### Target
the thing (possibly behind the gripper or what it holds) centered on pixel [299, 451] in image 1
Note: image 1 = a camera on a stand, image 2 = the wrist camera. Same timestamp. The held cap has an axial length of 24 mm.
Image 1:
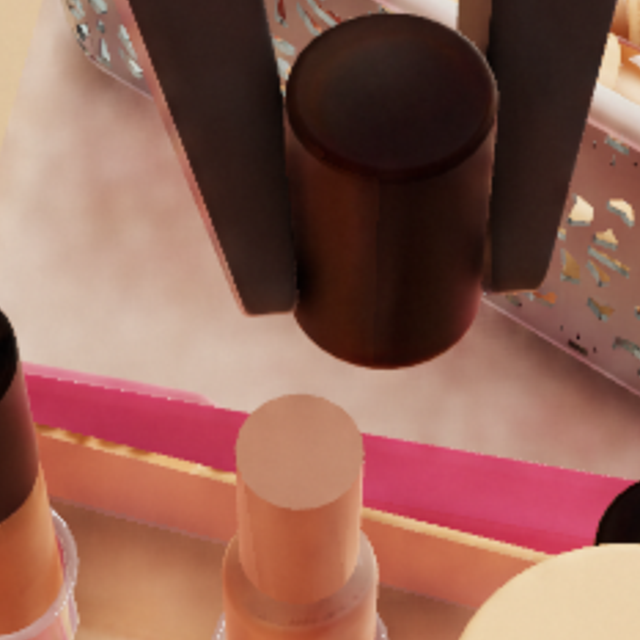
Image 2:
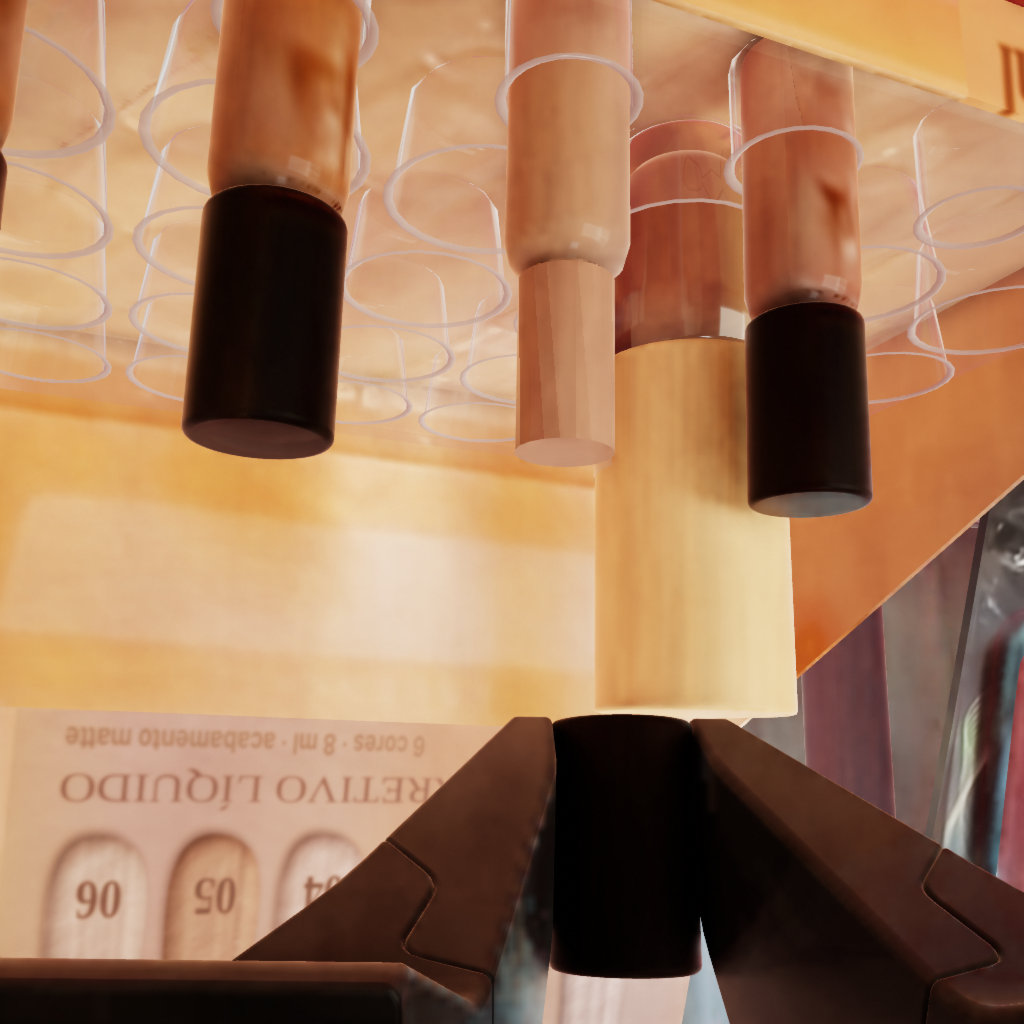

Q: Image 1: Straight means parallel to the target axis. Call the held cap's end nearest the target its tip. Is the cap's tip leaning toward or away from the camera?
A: It's leaning toward the camera.
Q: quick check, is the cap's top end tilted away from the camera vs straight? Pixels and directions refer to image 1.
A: yes
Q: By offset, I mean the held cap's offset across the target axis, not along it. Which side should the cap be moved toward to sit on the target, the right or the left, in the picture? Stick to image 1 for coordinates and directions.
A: left
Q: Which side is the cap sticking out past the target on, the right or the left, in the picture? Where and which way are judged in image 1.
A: right
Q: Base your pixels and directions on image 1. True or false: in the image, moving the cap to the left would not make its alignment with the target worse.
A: True
